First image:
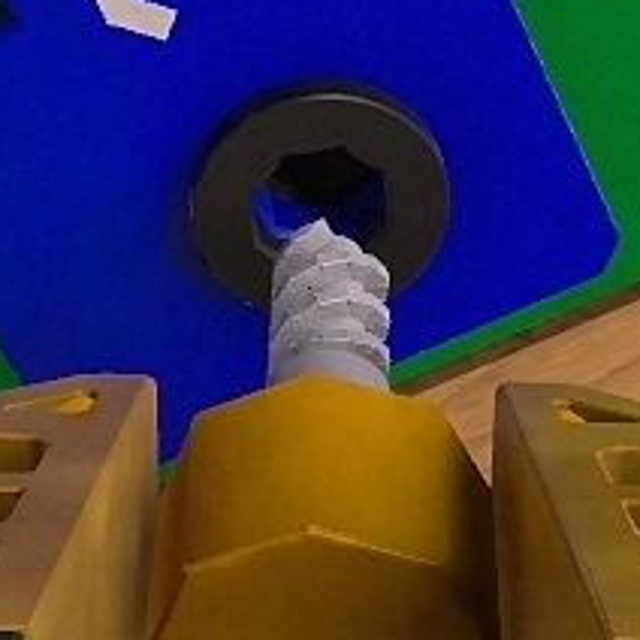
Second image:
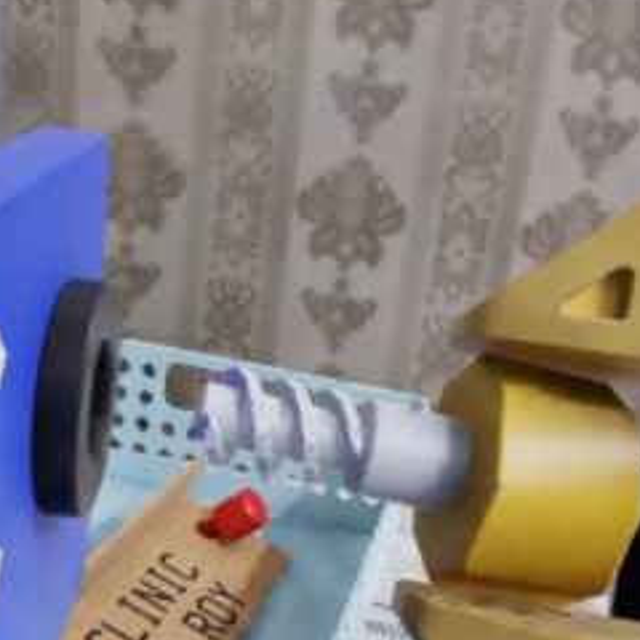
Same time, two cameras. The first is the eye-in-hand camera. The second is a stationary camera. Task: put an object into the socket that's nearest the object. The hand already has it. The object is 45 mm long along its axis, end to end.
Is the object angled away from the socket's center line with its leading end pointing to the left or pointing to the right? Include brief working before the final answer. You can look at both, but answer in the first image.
Leading end at x=330, y=259
30 mm back along its center line: x=324, y=508
If it were straight, that would be at x=372, y=467
The difference has a component of 55.8 px to the left
At about 13.04 px/mm, that's 55.8 / 13.04 = 4.3 mm
Its tail end leans asin(4.3 / 30) = 8° that way, so its leading end points to the right
Answer: Right

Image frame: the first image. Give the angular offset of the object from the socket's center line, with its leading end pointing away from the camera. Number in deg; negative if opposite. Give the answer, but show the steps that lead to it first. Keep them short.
Leading end at x=330, y=259
30 mm back along its center line: x=324, y=508
If it were straight, that would be at x=372, y=467
The difference has a component of 34.7 px further from the camera
At about 10.52 px/mm, that's 34.7 / 10.52 = 3.3 mm
Its tail end leans asin(3.3 / 30) = 6° that way, so its leading end points nearer to the camera
Answer: -6

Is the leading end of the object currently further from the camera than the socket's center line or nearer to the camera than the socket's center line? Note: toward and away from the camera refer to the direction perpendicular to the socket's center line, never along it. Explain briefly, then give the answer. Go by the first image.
The first image: leading end at x=330, y=259, socket at x=322, y=211
The second image: leading end at x=198, y=409, socket at x=101, y=398
Let g be the gap along the axis, d the offset away from the first image's camera, and s the offset to the right in the first image
s ≈ -0.1 mm
In the first image it looks 4.3 mm out along the axis: 0.52 g + 0.86 d = 4.3
In the second image it looks 9.5 mm out along the axis: 0.99 g + 0.14 d - 0.02 s = 9.5
Solving: g = 9.7 mm, d = -0.9 mm
Answer: Nearer
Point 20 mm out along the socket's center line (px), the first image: x=346, y=332
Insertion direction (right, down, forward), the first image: [-0.10, -0.42, 0.90]
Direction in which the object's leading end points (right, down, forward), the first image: [0.02, -0.54, 0.84]
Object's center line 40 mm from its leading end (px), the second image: x=549, y=487
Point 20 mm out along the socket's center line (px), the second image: x=298, y=417
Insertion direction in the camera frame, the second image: [-0.98, -0.11, -0.15]
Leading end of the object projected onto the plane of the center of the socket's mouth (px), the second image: x=99, y=400
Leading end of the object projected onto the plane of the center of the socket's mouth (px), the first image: x=319, y=203
